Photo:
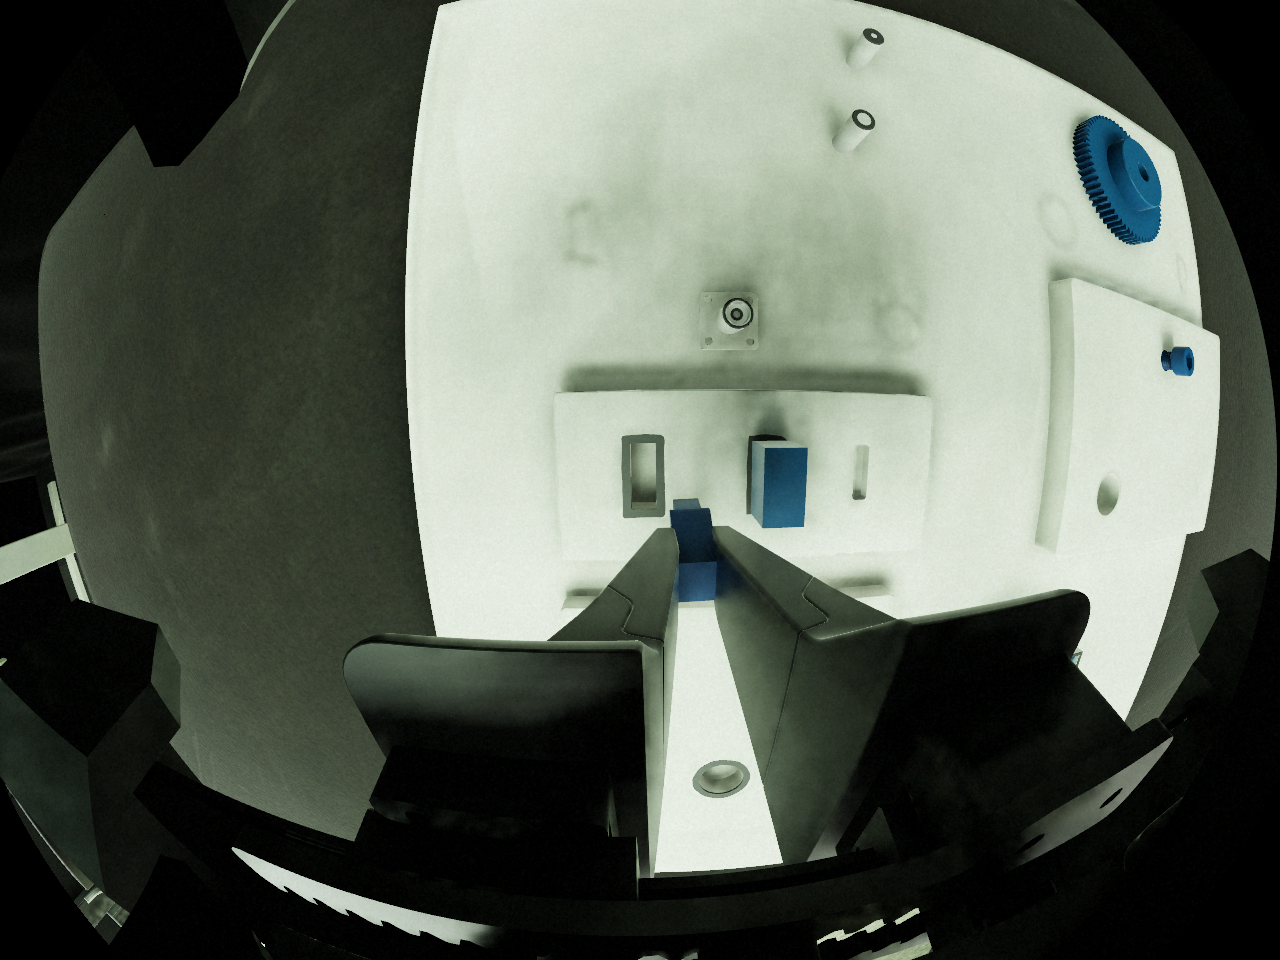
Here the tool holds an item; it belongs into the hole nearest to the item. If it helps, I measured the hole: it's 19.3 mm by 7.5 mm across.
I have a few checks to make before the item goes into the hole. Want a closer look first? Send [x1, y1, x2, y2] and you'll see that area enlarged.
[560, 350, 790, 580]
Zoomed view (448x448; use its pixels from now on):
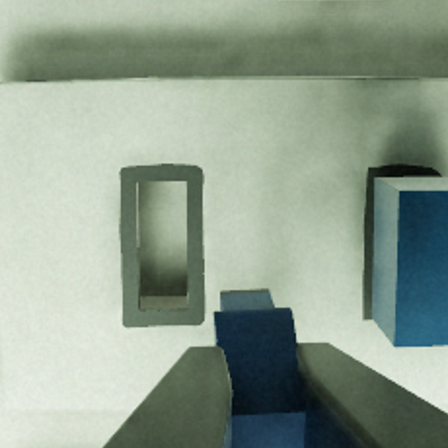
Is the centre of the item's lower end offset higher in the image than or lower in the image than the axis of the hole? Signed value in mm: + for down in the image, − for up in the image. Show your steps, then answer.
Leading end at [245, 352], hole at [162, 246]
Gap along the axis ≈ 14.6 mm
Pushed straight in, it lands at [238, 323]
Its miss has a component of 77.1 px down in the image
Scale that way ≈ 6.64 px/mm
Offset = 77.1 / 6.64 = 11.6 mm
Answer: 11.6
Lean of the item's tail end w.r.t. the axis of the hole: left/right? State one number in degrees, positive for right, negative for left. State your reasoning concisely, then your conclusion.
Leading end at [245, 352]
20 mm back along its center line: [260, 426]
If it were straight, that would be at [258, 404]
The difference has a component of 3.1 px right
At about 8.73 px/mm, that's 3.1 / 8.73 = 0.4 mm
Its tail end leans asin(0.4 / 20) = 1° that way, so its leading end points left
Answer: 1
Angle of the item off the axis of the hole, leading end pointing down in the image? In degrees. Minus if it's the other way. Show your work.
Leading end at [245, 352]
20 mm back along its center line: [260, 426]
If it were straight, that would be at [258, 404]
The difference has a component of 22.4 px down in the image
At about 8.17 px/mm, that's 22.4 / 8.17 = 2.7 mm
Its tail end leans asin(2.7 / 20) = 8° that way, so its leading end points up in the image
Answer: -8
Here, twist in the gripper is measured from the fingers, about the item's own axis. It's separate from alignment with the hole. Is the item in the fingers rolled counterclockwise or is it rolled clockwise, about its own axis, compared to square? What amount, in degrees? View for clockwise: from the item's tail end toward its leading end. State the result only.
counterclockwise, 1 degree
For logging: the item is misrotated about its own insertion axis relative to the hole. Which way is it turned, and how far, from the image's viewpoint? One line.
counterclockwise 2 degrees
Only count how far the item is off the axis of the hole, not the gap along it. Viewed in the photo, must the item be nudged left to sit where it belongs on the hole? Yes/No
Yes
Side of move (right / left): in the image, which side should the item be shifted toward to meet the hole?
Left
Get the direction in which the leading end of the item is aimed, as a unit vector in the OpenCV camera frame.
[0.00, -0.33, 0.95]
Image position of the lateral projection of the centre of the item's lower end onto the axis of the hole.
[161, 267]
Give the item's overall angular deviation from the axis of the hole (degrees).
8 degrees
